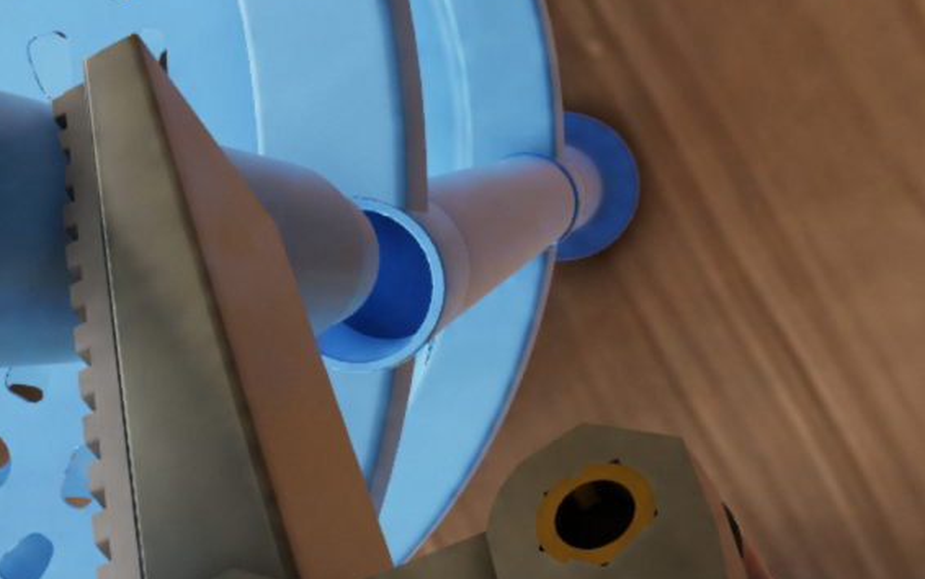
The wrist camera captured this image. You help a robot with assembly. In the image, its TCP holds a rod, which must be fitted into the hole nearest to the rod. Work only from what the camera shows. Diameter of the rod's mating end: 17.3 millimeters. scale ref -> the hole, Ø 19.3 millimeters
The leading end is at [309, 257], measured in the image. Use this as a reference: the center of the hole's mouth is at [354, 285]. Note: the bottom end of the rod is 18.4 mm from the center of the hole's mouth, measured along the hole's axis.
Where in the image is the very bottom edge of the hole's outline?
[354, 361]
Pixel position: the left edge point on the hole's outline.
[278, 282]
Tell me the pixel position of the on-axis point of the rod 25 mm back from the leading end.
[254, 252]
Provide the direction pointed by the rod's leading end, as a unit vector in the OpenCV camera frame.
[0.41, 0.06, 0.91]
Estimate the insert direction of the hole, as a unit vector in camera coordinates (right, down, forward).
[0.36, -0.03, 0.93]
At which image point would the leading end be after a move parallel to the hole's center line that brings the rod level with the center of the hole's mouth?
[335, 247]
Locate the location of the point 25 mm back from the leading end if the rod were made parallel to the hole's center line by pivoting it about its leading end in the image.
[267, 273]
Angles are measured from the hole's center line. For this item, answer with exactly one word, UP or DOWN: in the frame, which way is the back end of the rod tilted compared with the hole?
UP
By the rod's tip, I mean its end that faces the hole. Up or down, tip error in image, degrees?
Down 5°
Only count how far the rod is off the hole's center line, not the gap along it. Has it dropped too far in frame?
No
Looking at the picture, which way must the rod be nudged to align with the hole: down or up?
Down
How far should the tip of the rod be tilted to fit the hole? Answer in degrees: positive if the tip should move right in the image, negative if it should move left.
-3°
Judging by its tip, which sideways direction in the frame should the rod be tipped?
Left
